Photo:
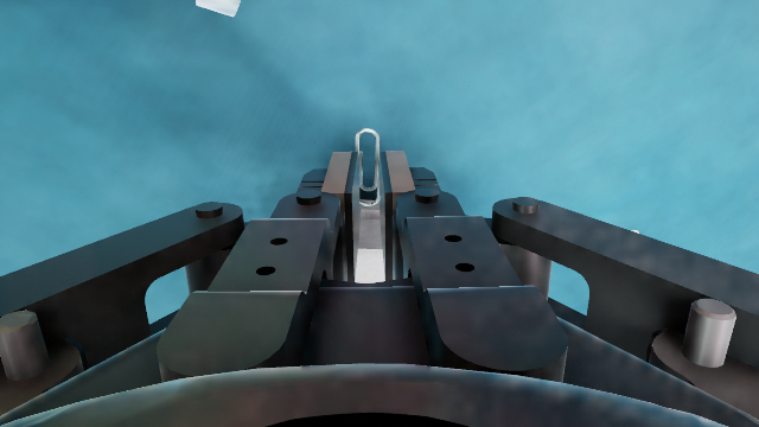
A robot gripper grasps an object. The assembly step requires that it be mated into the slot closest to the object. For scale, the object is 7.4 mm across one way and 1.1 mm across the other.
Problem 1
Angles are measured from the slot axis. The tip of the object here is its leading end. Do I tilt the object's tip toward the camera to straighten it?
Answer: No.
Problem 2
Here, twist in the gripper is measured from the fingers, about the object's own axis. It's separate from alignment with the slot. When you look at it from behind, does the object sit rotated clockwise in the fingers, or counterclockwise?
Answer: clockwise
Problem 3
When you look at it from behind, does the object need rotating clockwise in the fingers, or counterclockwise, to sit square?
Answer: counterclockwise
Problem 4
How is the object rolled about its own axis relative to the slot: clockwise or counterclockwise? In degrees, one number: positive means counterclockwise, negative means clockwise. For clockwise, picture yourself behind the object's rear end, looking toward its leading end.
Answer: -14
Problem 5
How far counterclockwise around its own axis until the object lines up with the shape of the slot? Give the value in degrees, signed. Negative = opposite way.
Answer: 14
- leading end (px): [367, 205]
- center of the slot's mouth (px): [377, 214]
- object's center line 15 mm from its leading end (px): [368, 166]
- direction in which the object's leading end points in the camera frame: [-0.04, 0.71, 0.71]
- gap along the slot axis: 3.0 mm
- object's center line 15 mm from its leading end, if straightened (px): [379, 172]
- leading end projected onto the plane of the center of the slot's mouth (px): [365, 211]
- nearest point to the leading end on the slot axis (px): [379, 208]
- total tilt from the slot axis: 14°
